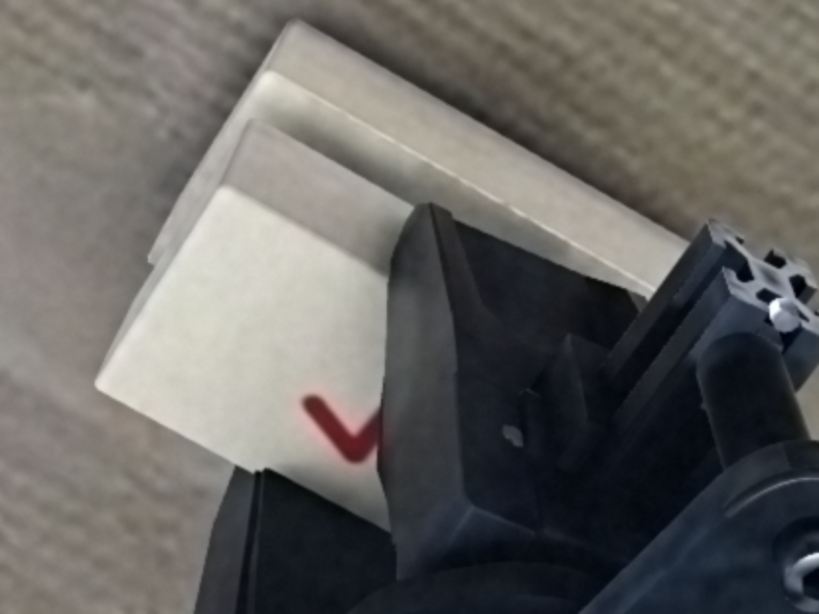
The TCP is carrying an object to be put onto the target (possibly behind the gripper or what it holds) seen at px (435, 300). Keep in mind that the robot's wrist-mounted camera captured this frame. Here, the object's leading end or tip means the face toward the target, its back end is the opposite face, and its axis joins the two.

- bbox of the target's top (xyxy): [141, 62, 740, 521]
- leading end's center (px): [424, 342]
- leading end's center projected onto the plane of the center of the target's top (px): [429, 320]
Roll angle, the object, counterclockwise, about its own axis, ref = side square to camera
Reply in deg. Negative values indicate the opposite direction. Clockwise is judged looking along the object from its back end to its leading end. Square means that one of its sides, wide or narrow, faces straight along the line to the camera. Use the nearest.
-20
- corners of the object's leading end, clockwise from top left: [250, 110], [727, 380], [586, 557], [130, 305]
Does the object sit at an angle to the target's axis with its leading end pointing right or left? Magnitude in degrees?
left, 1 deg
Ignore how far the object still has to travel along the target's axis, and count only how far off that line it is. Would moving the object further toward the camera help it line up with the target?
Yes
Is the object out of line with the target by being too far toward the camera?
No
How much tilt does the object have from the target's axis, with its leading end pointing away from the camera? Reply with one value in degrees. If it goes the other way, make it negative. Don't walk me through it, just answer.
-1
